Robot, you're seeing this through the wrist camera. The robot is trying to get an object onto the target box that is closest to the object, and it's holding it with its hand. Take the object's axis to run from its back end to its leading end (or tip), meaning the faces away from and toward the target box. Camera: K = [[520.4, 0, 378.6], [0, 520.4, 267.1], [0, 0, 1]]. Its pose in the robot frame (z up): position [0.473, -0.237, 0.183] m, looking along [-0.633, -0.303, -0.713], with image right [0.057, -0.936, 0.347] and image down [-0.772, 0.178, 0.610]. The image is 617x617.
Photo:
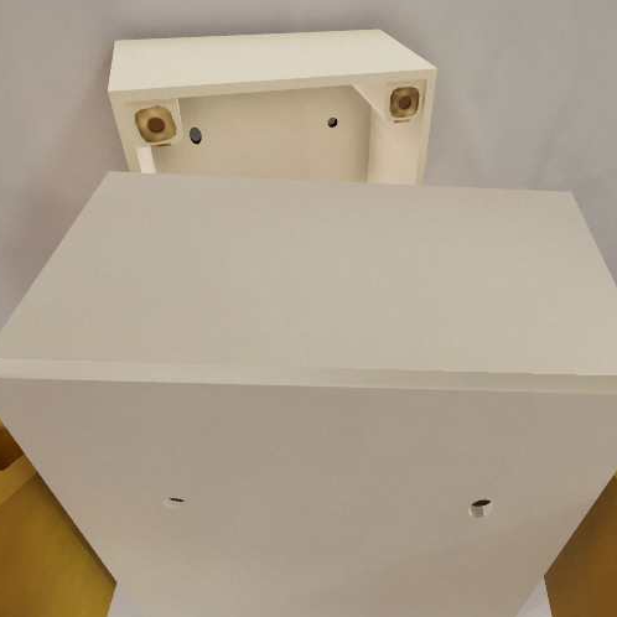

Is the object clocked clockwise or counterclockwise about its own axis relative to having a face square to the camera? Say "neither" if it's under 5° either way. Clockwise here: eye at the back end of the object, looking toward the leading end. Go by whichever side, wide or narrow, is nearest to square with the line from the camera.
neither
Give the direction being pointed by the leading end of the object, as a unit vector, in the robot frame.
[0.02, -0.34, -0.94]
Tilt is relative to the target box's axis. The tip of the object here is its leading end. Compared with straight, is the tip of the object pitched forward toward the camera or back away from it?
The tip is pitched back away from the camera.
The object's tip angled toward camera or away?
away
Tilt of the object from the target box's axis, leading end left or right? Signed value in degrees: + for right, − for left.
19
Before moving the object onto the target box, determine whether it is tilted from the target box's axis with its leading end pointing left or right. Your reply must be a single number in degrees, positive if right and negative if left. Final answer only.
19
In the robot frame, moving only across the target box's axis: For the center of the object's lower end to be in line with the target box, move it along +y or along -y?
-y
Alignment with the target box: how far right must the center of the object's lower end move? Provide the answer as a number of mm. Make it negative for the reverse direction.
1
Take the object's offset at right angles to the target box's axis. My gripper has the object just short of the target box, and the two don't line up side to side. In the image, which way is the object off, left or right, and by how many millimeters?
Left, 1 mm
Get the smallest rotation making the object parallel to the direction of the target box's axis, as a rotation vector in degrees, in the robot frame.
[20, 1, 0]
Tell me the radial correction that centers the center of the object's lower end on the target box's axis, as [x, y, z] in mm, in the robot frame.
[0.2, -0.9, 0.0]
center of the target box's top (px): [299, 281]
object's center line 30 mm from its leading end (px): [332, 553]
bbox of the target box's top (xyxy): [105, 67, 438, 432]
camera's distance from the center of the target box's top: 14.3 cm
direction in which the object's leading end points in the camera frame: [-0.01, -0.65, 0.76]
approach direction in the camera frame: [-0.35, -0.61, 0.71]
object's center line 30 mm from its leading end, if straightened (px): [391, 542]
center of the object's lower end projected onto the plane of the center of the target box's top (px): [295, 283]
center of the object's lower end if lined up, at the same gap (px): [344, 403]
